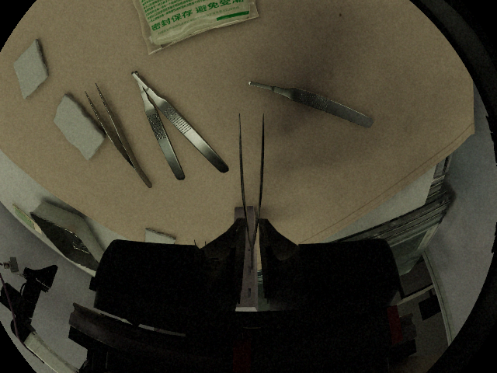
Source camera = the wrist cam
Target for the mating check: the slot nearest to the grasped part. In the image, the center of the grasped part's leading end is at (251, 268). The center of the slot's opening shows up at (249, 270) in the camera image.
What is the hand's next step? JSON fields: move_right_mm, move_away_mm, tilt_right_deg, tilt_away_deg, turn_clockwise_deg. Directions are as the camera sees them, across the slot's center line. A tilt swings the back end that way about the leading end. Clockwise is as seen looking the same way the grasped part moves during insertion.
{"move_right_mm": -3.0, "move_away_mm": 2.5, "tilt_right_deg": -9, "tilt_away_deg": -8, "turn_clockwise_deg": 1}

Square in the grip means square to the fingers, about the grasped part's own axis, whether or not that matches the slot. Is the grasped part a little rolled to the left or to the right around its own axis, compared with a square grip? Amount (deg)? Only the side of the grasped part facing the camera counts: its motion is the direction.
Unclear from this view: somewhere between 5° left and 24° right. A closer look or another angle would help.
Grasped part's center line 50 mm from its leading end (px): (251, 232)
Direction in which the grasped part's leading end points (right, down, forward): [0.01, 0.83, 0.56]
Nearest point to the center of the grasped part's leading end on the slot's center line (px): (248, 266)
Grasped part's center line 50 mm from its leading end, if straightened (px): (244, 242)
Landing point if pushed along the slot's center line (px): (253, 271)
